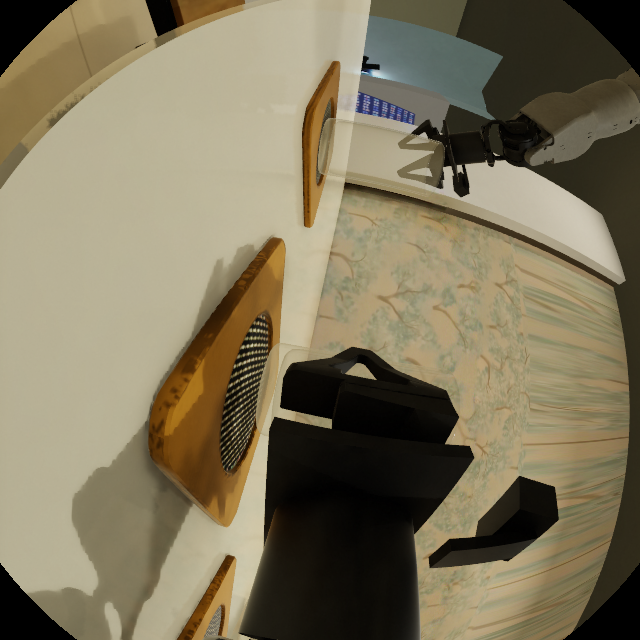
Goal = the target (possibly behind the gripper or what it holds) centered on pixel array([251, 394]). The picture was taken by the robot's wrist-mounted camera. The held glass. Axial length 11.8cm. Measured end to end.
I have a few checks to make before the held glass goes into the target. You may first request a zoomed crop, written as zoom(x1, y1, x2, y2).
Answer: zoom(70, 240, 390, 560)
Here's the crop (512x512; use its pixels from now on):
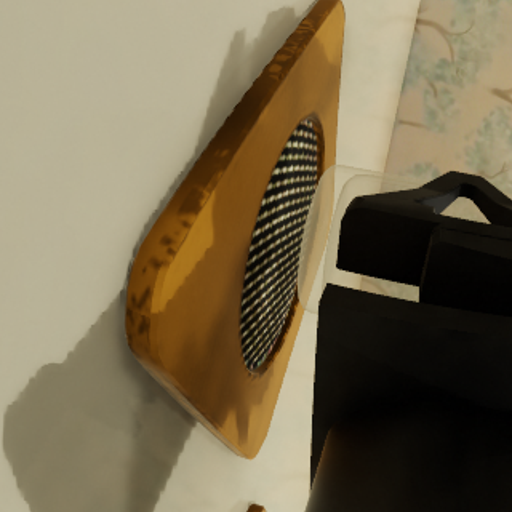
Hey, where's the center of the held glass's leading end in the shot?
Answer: [316, 236]
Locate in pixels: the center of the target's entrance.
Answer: [290, 247]
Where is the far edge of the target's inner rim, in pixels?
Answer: [311, 250]
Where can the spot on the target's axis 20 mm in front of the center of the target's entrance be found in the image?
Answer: [342, 259]
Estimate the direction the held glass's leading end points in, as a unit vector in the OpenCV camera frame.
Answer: [-0.98, -0.17, 0.04]
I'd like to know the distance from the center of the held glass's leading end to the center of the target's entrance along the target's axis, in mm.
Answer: 5.4 mm
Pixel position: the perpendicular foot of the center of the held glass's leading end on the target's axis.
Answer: [304, 250]
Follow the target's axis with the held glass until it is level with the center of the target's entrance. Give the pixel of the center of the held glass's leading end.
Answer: [303, 234]
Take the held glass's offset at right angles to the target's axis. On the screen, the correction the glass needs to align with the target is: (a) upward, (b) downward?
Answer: (b) downward
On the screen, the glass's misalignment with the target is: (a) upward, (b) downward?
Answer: (a) upward
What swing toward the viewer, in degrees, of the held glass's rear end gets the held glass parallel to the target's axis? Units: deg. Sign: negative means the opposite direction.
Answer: -0.9
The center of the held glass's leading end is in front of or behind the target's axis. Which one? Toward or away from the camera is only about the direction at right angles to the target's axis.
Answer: Behind
